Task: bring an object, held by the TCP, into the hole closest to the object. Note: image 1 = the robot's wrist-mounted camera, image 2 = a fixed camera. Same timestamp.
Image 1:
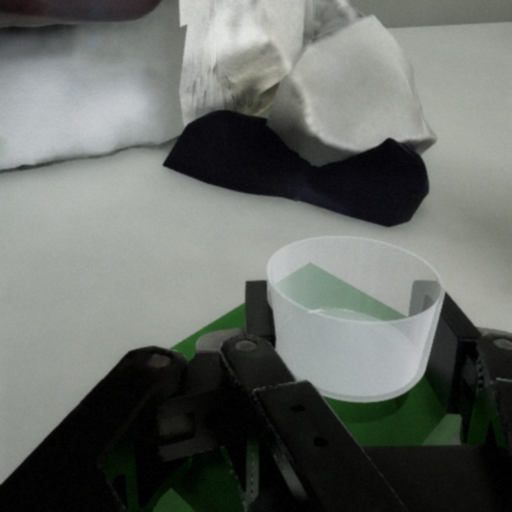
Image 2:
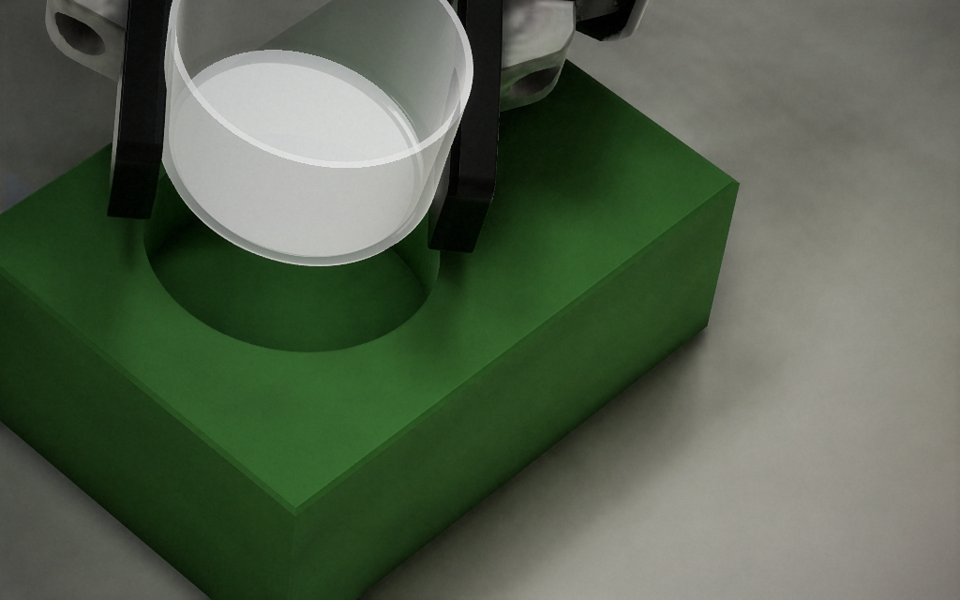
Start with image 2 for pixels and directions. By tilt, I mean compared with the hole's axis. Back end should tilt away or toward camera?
away
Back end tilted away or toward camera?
toward
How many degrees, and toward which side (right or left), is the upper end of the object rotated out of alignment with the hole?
4.9° to the right
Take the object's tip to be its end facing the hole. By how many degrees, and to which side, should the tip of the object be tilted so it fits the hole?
4.9° to the right
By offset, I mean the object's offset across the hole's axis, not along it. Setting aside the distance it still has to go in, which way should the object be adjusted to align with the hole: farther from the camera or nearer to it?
Nearer
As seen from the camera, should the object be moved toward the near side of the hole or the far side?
near
